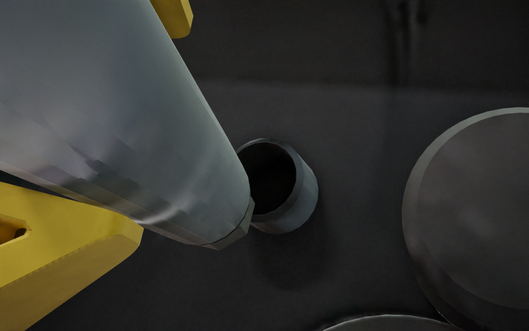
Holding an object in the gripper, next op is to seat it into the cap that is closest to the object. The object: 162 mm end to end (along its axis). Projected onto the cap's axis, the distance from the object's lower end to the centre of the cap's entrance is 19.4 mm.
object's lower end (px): (214, 210)
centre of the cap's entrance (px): (259, 177)
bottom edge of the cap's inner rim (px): (259, 215)
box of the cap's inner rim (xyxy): [224, 142, 296, 214]
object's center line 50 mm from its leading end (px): (158, 152)
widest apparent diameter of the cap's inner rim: 76 px
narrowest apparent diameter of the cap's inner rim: 67 px
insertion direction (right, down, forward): [0.34, 0.31, 0.89]
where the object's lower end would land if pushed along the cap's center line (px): (243, 226)
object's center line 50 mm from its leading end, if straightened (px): (97, 142)
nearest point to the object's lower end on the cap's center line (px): (234, 156)
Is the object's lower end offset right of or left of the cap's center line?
left
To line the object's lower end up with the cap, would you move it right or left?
right
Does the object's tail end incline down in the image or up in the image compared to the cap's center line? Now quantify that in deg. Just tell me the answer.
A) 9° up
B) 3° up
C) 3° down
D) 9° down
C
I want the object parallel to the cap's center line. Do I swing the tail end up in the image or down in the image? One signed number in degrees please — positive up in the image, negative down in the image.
3
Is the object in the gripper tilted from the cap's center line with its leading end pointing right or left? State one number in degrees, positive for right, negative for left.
-13
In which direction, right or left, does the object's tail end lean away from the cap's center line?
right
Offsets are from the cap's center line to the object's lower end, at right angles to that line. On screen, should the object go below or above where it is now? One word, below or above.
above
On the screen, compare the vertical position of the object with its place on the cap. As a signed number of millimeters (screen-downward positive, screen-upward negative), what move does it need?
-14.0 mm
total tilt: 14°
